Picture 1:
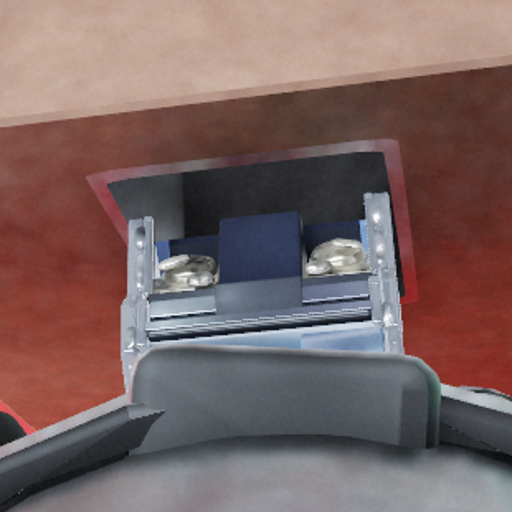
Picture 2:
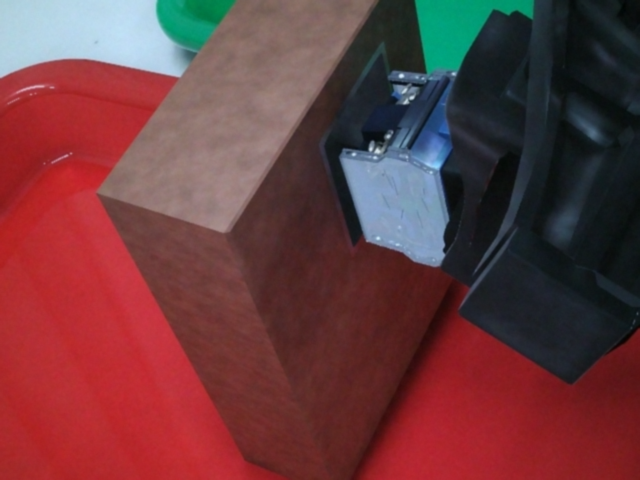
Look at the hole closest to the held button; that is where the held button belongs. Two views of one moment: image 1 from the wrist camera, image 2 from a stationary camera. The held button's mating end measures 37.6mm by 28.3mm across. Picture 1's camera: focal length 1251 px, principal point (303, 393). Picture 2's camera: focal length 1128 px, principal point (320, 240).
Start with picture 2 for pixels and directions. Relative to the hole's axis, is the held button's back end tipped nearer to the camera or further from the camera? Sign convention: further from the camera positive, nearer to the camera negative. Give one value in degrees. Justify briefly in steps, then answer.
If it were straight, the held button would be seen about 67° from end-on
It's seen about 65° from end-on
Its back end leans 67 - 65 = 2° nearer to the camera, so its leading end points further from the camera
Answer: -2

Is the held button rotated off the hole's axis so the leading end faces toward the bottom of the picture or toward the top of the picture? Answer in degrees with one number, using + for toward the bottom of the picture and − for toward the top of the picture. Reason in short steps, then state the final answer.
Leading end at (378, 156)
10 mm back along its center line: (416, 165)
If it were straight, that would be at (417, 167)
The difference has a component of 1.9 px toward the top of the picture
At about 4.35 px/mm, that's 1.9 / 4.35 = 0.4 mm
Its back end leans asin(0.4 / 10) = 2° that way, so its leading end points toward the bottom of the picture
Answer: +2

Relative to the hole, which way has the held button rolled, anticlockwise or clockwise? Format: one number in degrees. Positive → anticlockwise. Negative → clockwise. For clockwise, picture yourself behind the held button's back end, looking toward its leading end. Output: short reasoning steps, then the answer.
Across its leading end, its midline runs from (352, 200) to (403, 115)
Matched to the hole, that would run from (352, 201) to (402, 114)
So it's rolled about 2° clockwise
Answer: -2
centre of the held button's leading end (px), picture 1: (275, 269)
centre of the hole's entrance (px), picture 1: (271, 246)
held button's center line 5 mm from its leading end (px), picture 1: (277, 307)
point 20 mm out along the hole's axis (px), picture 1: (279, 406)
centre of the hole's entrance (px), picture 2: (367, 153)
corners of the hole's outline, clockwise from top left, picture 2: (381, 50), (404, 160), (353, 249), (323, 144)
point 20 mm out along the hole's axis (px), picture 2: (445, 173)
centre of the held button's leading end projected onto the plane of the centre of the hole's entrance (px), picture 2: (367, 154)
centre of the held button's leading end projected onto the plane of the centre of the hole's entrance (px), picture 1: (274, 248)
